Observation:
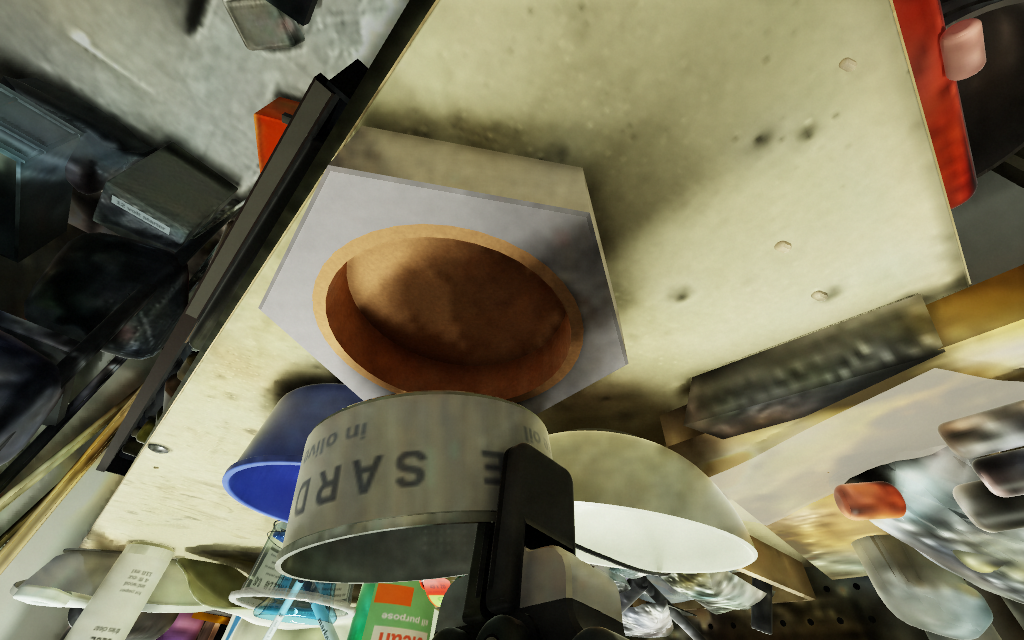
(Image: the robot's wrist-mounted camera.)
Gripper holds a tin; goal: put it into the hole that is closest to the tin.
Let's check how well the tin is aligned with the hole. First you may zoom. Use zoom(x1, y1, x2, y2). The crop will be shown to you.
zoom(70, 40, 670, 640)
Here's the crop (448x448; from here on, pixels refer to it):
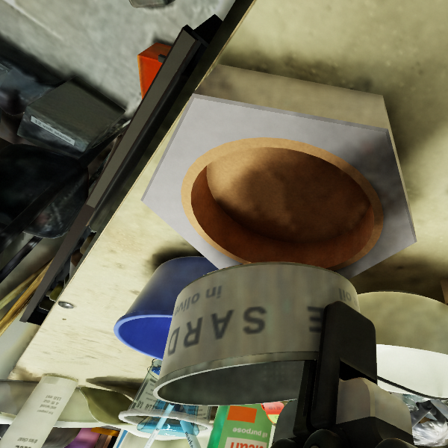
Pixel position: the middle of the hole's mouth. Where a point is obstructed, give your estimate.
(283, 222)
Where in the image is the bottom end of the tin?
(271, 303)
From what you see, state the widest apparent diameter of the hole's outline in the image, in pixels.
185 px
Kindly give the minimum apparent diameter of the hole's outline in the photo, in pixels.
120 px
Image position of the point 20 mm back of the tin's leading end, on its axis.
(270, 347)
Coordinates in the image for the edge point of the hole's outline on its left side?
(191, 204)
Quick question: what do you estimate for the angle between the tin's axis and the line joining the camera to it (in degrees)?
68°
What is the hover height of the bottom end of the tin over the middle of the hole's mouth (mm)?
25.7 mm
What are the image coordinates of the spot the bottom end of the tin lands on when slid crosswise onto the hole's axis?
(273, 270)
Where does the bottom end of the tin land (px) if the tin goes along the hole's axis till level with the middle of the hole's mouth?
(280, 258)
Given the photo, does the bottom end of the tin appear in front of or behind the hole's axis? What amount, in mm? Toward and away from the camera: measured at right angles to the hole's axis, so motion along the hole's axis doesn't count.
Behind, 29.6 mm
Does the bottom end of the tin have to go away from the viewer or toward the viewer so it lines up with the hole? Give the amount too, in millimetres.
Toward, 29.6 mm
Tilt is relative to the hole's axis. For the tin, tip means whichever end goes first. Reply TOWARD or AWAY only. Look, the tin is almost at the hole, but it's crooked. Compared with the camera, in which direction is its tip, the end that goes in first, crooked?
TOWARD
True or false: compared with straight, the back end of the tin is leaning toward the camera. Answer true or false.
false
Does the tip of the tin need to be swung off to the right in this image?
Yes.
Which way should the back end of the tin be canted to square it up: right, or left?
It should be canted left.
